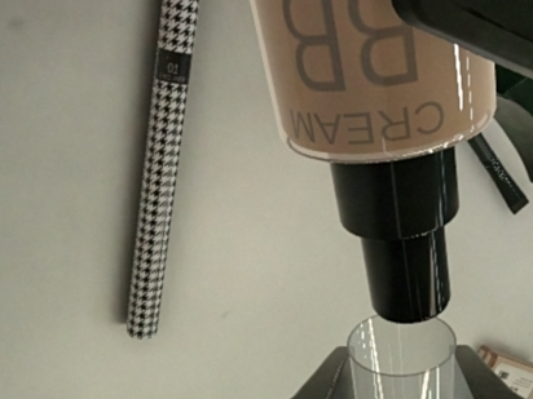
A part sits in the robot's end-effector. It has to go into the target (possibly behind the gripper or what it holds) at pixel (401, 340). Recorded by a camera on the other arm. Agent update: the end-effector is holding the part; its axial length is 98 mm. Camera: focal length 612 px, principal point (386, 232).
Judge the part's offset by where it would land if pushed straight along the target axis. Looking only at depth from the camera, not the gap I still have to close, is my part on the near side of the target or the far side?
It's on the far side.
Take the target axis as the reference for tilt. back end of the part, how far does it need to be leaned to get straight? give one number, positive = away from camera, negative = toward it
+2°
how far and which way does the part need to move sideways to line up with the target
2.4 mm left
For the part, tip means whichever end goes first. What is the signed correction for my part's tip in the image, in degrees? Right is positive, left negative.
-4°
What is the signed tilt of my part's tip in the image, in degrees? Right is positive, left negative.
4°
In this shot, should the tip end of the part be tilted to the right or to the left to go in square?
It should be tilted to the left.
